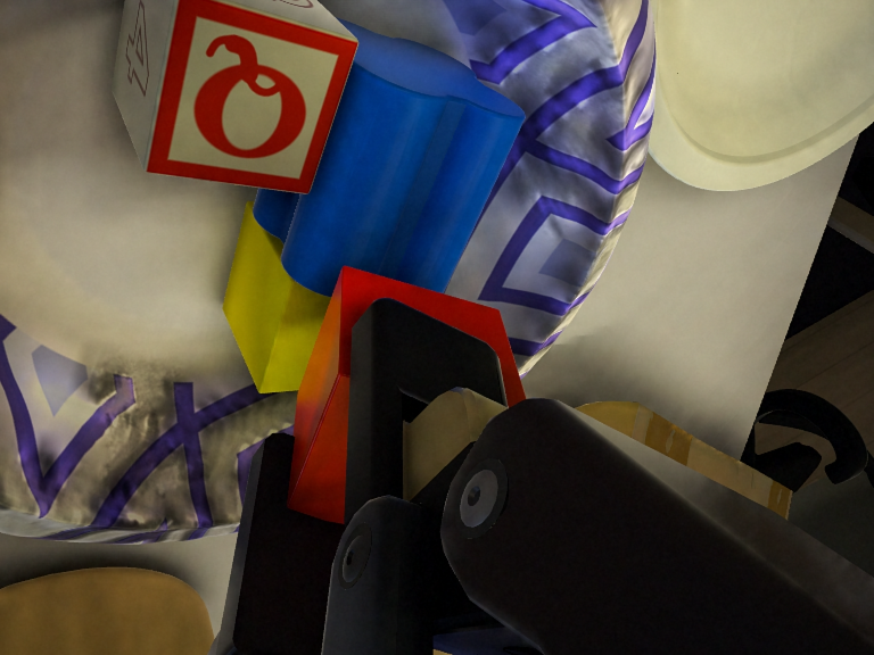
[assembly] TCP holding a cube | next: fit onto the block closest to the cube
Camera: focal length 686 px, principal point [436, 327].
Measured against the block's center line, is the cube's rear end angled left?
yes
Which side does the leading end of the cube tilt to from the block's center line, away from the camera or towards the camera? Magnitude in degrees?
away, 17 degrees
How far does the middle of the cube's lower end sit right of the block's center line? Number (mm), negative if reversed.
+7.5
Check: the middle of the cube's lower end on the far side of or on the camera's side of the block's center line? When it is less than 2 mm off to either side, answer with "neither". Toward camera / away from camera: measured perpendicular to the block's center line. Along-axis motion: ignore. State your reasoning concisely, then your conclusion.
Leading end at [396, 351], block at [341, 338]
Gap along the axis ≈ 17.4 mm
Pushed straight on, it lands at [358, 295]
Its miss has a component of 27.8 px towards the camera
Scale that way ≈ 3.44 px/mm
Offset = 27.8 / 3.44 = 8.1 mm
Answer: camera's side
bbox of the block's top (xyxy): [258, 279, 423, 395]
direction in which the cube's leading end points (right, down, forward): [-0.09, -0.57, 0.82]
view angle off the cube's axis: 37 degrees
